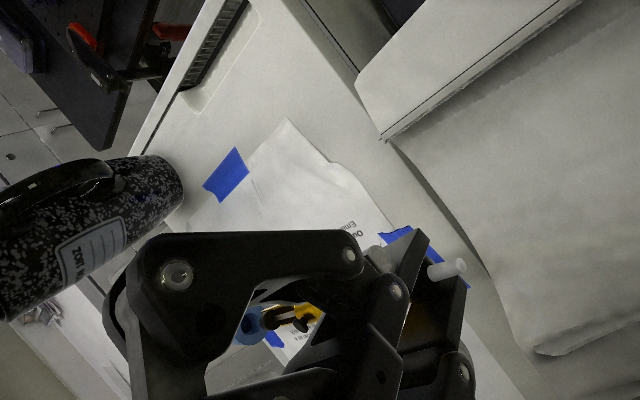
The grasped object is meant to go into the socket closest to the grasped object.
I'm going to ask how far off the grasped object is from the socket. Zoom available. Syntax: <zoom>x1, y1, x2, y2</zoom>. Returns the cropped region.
<zoom>210, 280, 310, 380</zoom>
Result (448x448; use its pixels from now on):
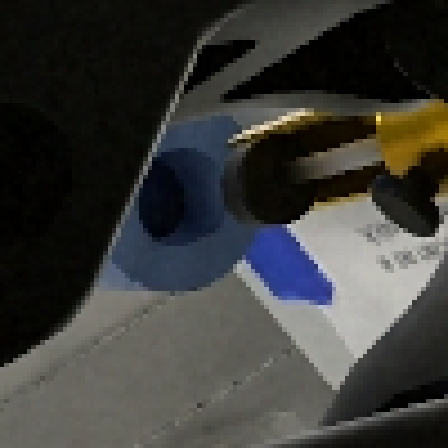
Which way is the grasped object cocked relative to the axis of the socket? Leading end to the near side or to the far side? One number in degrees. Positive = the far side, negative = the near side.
-1
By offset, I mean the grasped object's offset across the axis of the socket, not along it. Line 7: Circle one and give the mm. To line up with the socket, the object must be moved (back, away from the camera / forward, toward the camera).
Forward, toward the camera, 2 mm
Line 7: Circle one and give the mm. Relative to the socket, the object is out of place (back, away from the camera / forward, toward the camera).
Back, away from the camera, 2 mm
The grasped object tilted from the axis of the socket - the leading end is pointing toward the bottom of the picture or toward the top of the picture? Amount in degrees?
3 deg down
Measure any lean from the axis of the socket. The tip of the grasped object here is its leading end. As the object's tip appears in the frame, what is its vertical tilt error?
Tip tilted down
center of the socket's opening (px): (183,196)
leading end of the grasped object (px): (262,178)
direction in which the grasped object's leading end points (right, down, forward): [-0.49, 0.39, 0.78]
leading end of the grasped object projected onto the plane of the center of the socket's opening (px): (192,188)
